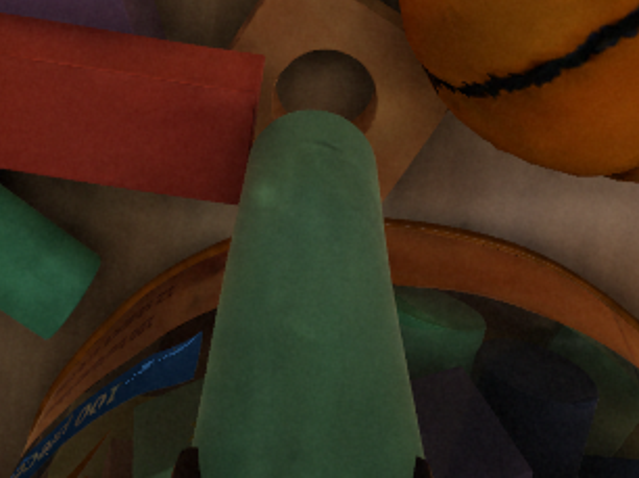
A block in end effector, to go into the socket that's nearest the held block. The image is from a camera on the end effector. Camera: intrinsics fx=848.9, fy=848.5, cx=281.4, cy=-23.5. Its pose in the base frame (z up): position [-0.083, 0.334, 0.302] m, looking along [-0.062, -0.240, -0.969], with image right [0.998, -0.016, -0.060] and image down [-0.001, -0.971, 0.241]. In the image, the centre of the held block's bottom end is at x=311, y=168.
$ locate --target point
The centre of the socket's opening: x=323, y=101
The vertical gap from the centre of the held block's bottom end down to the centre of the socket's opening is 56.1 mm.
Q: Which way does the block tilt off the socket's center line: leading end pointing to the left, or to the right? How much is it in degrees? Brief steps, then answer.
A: Leading end at x=311, y=168
50 mm back along its center line: x=310, y=264
If it were straight, that would be at x=306, y=267
The difference has a component of 3.7 px to the right
At about 4.32 px/mm, that's 3.7 / 4.32 = 0.9 mm
Its rear end leans asin(0.9 / 50) = 1° that way, so its leading end points to the left
Answer: 1 degree left
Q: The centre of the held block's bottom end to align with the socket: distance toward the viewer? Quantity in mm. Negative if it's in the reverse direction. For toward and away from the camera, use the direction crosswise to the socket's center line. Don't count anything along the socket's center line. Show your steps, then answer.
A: Leading end at x=311, y=168, socket at x=323, y=101
Gap along the axis ≈ 56.1 mm
Pushed straight in, it lands at x=315, y=95
Its miss has a component of 5.8 px toward the viewer
Scale that way ≈ 2.65 px/mm
Offset = 5.8 / 2.65 = 2.2 mm
Answer: -2.2
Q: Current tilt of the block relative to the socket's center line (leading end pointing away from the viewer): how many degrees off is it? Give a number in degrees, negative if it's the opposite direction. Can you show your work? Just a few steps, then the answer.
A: If it were straight, the block would be seen about 27° from end-on
It's seen about 26° from end-on
Its rear end leans 27 - 26 = 1° toward the viewer, so its leading end points away from the viewer
Answer: 1
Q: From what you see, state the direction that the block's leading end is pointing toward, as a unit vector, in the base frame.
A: [-0.02, -0.02, -1.00]
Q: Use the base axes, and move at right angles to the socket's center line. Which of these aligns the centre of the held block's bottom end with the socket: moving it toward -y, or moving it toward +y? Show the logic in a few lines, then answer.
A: Move to the right ≈ 2.7 mm, along [1.00, -0.05, 0.00]
Move away from the viewer ≈ 2.2 mm, along [-0.05, -1.00, 0.00]
y: 2.7 × -0.05 + 2.2 × -1.0 = -2.3 mm
Answer: -y
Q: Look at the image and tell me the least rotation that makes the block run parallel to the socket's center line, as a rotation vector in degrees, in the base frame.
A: [1, -1, 0]
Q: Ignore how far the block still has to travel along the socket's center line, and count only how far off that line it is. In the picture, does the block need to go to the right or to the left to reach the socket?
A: It needs to go to the right.
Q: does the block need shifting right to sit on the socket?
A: yes
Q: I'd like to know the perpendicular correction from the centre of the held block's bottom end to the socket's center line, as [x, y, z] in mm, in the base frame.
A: [2.6, -2.3, 0.0]
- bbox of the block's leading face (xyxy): [248, 108, 376, 226]
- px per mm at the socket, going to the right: 2.8
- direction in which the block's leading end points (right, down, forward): [0.04, -0.22, 0.97]
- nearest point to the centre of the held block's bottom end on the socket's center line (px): x=321, y=176
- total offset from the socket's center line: 3.5 mm
